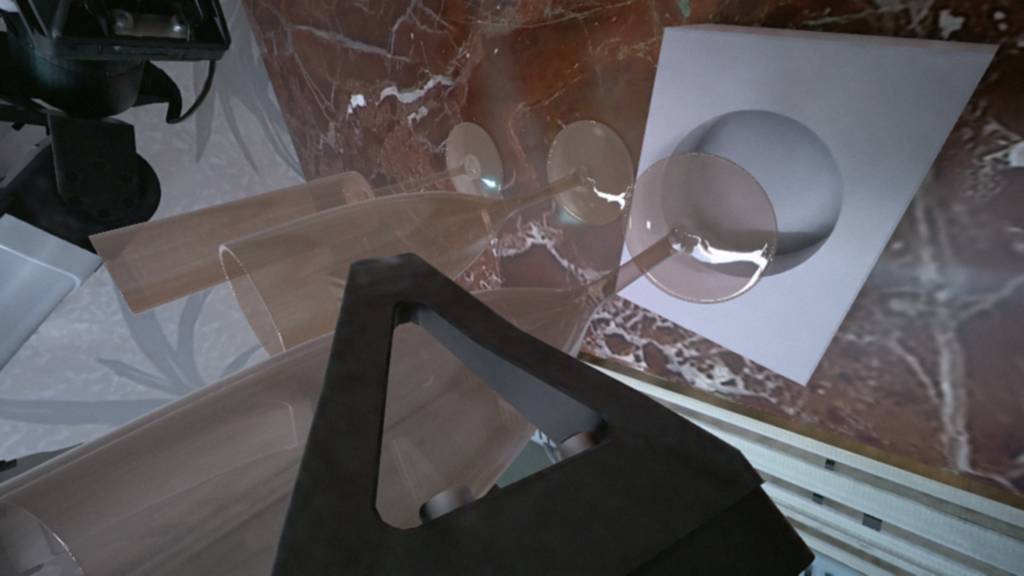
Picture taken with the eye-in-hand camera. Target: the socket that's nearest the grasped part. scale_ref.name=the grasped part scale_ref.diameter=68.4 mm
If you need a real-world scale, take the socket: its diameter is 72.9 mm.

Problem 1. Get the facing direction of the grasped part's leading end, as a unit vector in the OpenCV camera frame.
[0.70, -0.38, 0.60]
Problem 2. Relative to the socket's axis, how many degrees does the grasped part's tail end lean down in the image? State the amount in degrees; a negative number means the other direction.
-1
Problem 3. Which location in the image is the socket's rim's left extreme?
[661, 179]
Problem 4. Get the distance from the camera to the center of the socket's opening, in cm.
21.8 cm
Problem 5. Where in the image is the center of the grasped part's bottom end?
[692, 231]
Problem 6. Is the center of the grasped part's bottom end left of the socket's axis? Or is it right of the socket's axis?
left
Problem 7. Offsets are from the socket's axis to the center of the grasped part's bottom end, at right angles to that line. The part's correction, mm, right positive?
10.9 mm
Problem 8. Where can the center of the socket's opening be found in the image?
[739, 199]
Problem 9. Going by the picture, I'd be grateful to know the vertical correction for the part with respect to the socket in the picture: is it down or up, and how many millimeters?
Up, 13.4 mm
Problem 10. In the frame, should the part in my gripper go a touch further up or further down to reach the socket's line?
up
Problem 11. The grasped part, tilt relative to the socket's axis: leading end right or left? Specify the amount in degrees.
right, 1 degree
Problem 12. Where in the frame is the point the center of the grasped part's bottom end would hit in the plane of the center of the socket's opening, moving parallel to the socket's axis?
[706, 220]
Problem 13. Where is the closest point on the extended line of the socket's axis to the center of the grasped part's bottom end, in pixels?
[724, 209]
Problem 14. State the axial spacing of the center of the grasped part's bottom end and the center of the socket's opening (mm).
15.2 mm
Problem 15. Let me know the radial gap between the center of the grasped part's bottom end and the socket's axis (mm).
17.3 mm
